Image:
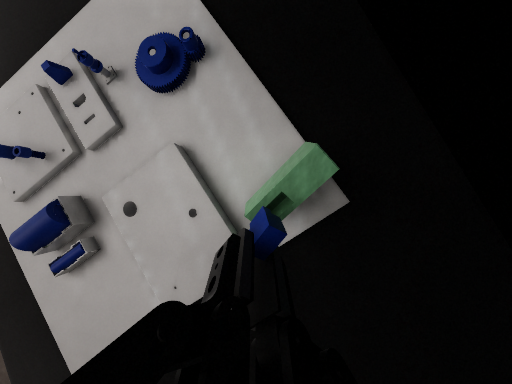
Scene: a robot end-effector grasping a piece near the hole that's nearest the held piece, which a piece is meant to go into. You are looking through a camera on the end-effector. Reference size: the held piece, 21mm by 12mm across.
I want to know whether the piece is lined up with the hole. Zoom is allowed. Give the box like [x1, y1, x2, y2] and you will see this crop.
[200, 130, 330, 260]
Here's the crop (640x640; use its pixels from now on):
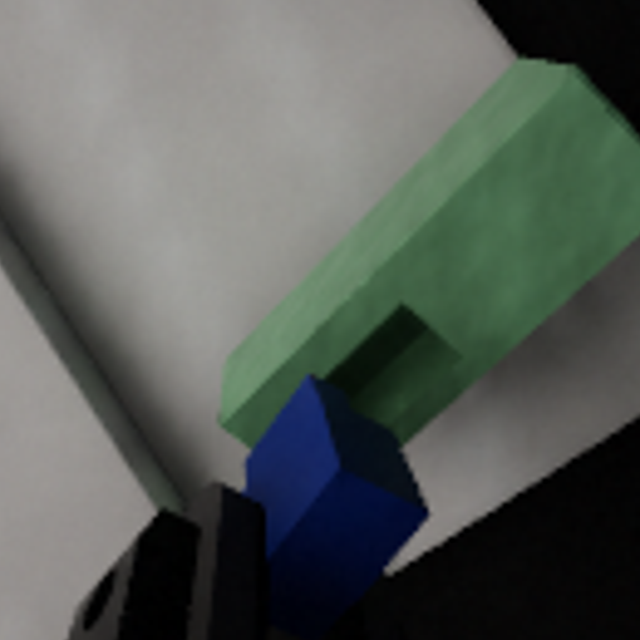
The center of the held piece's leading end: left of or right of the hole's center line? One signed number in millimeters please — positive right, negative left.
-13.0
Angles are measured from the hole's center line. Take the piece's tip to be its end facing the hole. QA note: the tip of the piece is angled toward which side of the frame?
Left
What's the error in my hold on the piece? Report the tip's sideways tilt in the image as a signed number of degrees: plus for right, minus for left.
-4°
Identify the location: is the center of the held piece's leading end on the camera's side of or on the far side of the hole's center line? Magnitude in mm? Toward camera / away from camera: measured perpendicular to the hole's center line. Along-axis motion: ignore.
0.0 mm
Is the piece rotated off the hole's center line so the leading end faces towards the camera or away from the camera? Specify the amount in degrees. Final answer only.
2° towards
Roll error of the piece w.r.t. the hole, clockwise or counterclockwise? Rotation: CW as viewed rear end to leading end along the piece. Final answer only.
counterclockwise
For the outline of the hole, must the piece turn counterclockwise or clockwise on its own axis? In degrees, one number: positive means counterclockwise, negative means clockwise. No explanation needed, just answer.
-9
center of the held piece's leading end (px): (299,430)
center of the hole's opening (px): (380,379)
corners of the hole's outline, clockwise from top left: (298,402), (402,302), (463,356), (359,451)
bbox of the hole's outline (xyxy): [298, 302, 463, 451]
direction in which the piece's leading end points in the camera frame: [-0.09, -0.38, 0.92]
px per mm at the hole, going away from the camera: 5.9
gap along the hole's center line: 9.8 mm
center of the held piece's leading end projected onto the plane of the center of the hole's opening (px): (296,396)
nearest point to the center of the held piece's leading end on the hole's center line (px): (390,412)
